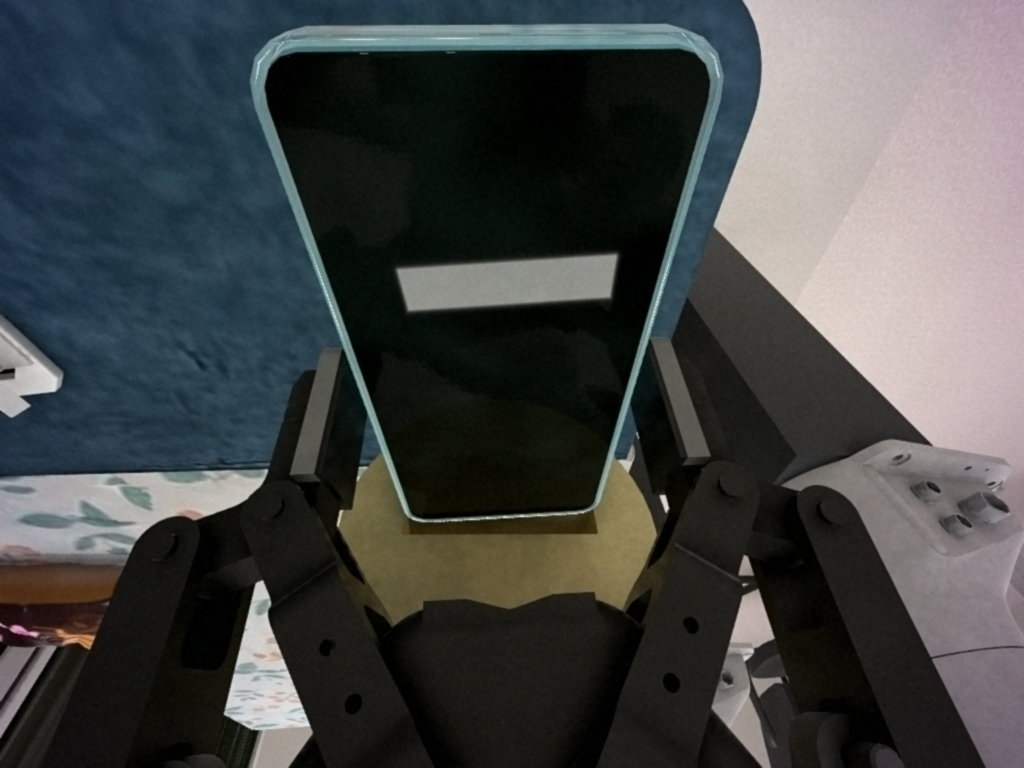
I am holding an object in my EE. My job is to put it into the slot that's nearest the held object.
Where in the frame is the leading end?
(502, 507)

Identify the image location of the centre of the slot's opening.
(501, 520)

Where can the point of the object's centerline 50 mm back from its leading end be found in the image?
(501, 433)

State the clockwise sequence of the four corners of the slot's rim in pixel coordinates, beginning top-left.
(405, 506), (592, 507), (598, 534), (400, 534)

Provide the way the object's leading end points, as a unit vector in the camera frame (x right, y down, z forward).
[0.00, 0.69, 0.72]

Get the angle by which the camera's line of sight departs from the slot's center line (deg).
30.0°

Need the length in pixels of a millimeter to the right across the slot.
2.4

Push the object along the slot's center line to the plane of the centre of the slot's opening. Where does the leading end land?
(502, 511)

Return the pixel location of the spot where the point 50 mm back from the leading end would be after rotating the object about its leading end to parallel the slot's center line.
(511, 426)

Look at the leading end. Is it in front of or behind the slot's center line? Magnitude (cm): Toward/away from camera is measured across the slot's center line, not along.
Behind, 0.42 cm

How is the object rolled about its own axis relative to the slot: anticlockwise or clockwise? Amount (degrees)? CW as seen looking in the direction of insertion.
Anticlockwise, 1.4°

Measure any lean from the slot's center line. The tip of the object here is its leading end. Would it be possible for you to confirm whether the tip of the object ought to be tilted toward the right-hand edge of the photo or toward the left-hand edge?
It ought to be tilted toward the left-hand edge.

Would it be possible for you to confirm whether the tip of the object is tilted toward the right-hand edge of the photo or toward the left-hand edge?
It is tilted toward the right-hand edge.

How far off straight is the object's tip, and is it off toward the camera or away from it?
3.9°, away from the camera

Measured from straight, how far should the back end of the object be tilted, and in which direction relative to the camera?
3.9°, away from the camera
